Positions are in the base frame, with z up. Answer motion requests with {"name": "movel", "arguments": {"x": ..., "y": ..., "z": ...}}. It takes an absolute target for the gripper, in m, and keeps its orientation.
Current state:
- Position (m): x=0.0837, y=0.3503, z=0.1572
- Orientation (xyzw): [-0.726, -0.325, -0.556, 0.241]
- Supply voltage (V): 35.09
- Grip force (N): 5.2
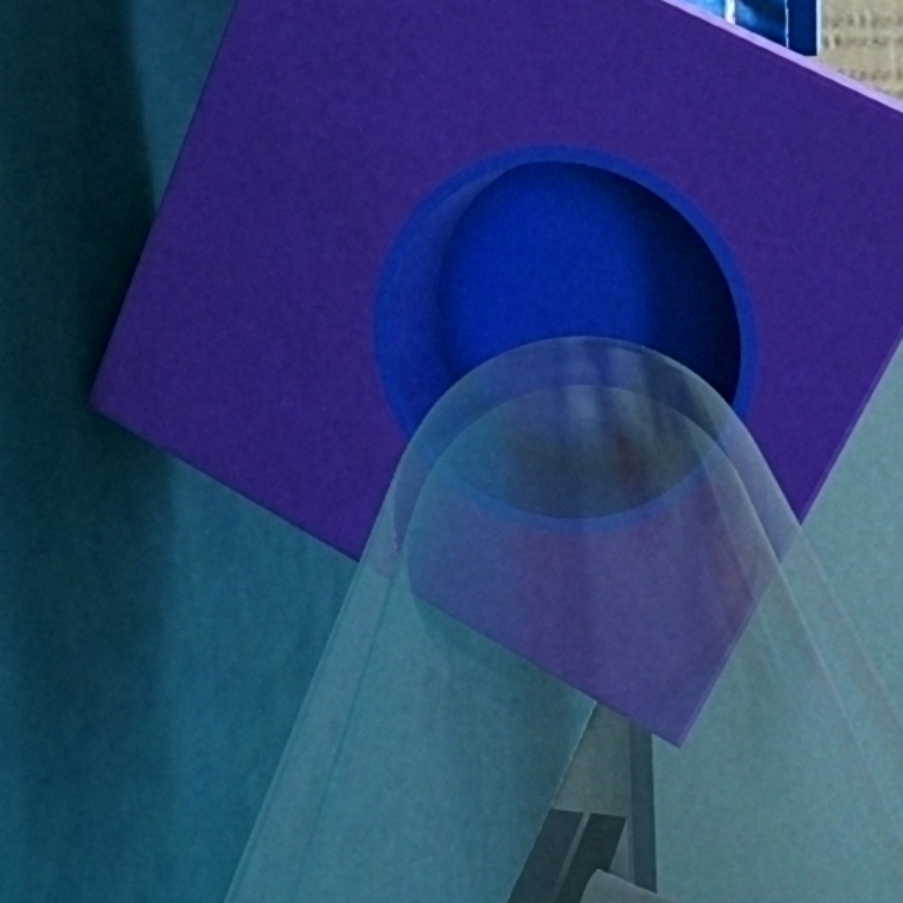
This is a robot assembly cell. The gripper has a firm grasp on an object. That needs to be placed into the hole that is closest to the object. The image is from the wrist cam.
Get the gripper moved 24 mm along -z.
{"name": "movel", "arguments": {"x": 0.0837, "y": 0.3503, "z": 0.1332}}
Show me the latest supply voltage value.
35.09 V
